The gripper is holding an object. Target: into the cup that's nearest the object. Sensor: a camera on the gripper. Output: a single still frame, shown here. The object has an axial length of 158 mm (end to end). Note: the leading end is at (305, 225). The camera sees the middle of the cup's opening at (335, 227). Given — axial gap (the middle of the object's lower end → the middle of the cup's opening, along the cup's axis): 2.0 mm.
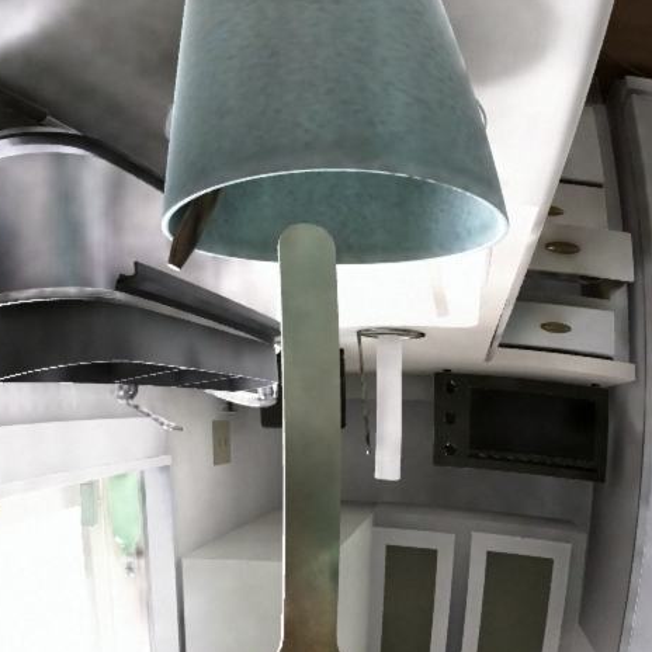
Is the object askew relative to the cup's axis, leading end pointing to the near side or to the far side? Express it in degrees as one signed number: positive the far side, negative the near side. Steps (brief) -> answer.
If it were straight, the object would be seen about 73° from end-on
It's seen about 69° from end-on
Its tail end leans 73 - 69 = 4° to the near side, so its leading end points to the far side
So: 4
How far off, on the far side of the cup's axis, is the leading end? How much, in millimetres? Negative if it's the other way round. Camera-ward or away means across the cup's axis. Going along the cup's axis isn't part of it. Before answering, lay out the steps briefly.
Leading end at (305, 225), cup at (335, 227)
Gap along the axis ≈ 2.0 mm
Pushed straight in, it lands at (304, 218)
Its miss has a component of 9.9 px to the near side
Scale that way ≈ 1.09 px/mm
Offset = 9.9 / 1.09 = 9.1 mm
So: -9.1
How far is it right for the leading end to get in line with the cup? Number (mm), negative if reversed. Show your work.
Leading end at (305, 225), cup at (335, 227)
Gap along the axis ≈ 2.0 mm
Pushed straight in, it lands at (304, 218)
Its miss has a component of 30.2 px left
Scale that way ≈ 3.96 px/mm
Offset = 30.2 / 3.96 = 7.6 mm
So: 7.6
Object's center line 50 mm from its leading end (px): (312, 413)
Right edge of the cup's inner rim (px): (498, 237)
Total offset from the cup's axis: 11.9 mm
